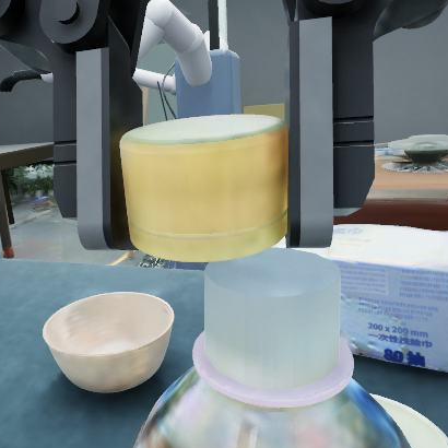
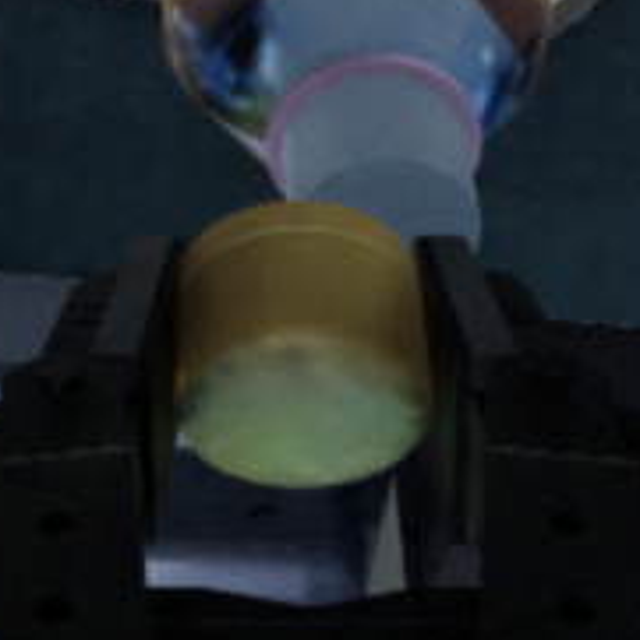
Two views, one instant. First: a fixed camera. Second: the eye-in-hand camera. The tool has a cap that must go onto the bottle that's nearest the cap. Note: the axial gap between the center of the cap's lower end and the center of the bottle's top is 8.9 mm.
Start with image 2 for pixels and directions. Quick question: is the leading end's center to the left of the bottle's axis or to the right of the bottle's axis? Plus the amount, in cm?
Left, 1.3 cm

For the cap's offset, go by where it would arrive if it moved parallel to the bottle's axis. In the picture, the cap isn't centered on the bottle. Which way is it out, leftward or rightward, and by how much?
Leftward, 13 mm

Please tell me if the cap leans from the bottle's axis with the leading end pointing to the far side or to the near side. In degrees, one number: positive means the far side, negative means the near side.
-5
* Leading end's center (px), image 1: (207, 229)
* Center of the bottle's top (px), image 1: (270, 268)
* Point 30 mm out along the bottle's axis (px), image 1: (268, 119)
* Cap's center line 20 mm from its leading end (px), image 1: (200, 131)
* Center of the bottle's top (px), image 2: (385, 233)
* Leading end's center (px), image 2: (298, 282)
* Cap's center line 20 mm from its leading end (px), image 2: (301, 411)
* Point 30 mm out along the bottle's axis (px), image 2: (407, 404)
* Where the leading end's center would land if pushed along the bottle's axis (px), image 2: (297, 238)
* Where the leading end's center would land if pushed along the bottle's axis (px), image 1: (209, 269)

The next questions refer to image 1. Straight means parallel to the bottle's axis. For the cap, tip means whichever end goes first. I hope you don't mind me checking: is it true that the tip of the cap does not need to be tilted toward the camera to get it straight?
No

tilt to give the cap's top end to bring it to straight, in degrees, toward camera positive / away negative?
-5°
